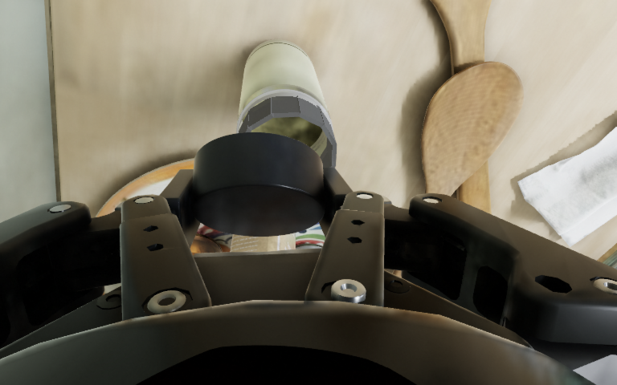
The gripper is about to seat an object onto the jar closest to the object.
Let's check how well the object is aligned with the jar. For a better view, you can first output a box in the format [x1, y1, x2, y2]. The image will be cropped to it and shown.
[100, 30, 400, 330]
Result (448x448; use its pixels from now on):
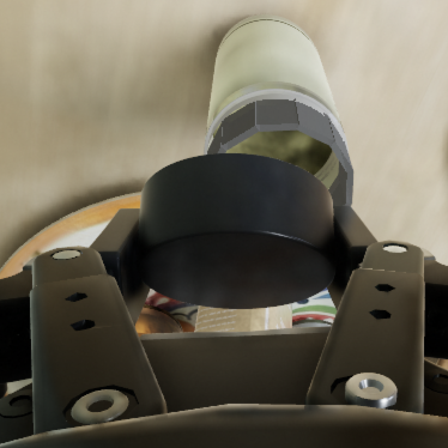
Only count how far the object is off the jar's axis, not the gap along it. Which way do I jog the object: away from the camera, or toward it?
away
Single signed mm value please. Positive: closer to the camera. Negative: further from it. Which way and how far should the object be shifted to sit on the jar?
-5.1
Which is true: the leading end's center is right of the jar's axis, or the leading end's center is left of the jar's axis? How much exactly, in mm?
11.6 mm left
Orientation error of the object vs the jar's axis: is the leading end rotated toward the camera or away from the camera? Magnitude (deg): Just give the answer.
27° toward
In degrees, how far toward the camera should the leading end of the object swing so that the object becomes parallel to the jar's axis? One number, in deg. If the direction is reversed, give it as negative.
-27
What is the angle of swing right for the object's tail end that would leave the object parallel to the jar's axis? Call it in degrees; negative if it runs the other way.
+2
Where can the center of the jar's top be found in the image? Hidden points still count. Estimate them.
[280, 192]
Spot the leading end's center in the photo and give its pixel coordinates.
[239, 207]
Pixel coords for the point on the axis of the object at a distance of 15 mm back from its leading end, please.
[238, 259]
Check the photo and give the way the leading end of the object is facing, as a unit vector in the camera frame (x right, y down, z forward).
[-0.05, -0.90, 0.43]
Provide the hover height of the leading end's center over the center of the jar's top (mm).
15.1
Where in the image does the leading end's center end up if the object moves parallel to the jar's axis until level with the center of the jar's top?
[239, 178]
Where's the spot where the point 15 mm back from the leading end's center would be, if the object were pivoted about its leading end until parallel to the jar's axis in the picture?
[239, 242]
